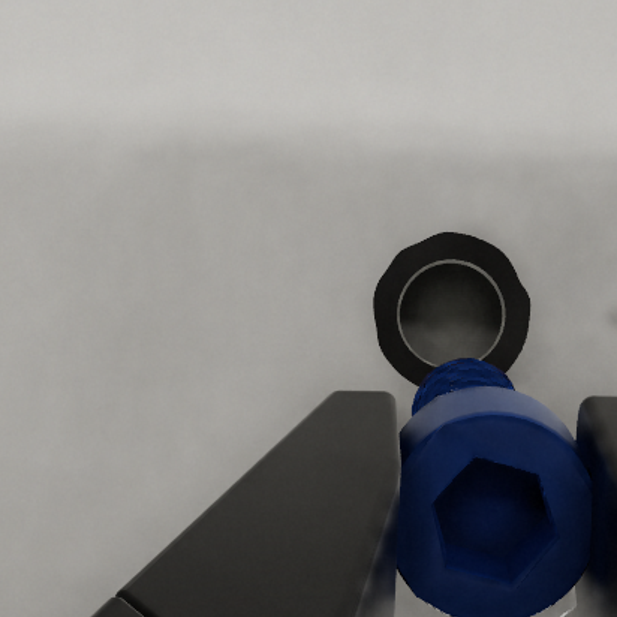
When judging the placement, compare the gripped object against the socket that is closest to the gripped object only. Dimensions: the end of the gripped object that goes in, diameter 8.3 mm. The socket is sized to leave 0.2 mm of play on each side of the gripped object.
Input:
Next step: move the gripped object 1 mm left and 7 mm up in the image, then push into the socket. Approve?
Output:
Not yet. Swing the gripped object's upper end 3° left and 10° up in the image, pivoting on its lower end. Then make that move, and slide it straight in.

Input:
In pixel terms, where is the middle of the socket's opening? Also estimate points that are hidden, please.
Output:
(451,313)

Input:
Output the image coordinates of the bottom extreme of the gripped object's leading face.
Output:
(464,464)

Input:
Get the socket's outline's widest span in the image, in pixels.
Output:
110 px

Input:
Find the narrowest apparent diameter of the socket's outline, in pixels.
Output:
108 px

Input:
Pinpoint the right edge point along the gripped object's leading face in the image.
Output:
(519,409)

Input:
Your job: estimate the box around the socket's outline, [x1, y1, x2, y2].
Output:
[396, 259, 505, 369]

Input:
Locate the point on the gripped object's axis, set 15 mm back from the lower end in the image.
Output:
(479,460)

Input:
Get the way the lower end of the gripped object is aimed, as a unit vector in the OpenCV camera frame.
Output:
[-0.06, -0.03, 1.00]

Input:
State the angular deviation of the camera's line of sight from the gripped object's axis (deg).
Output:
13°

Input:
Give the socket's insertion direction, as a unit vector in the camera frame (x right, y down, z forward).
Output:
[0.00, 0.15, 0.99]

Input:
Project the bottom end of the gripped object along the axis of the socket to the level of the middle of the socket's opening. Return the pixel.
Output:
(464,406)

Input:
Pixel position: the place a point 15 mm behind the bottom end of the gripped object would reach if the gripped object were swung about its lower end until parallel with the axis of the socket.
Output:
(467,420)
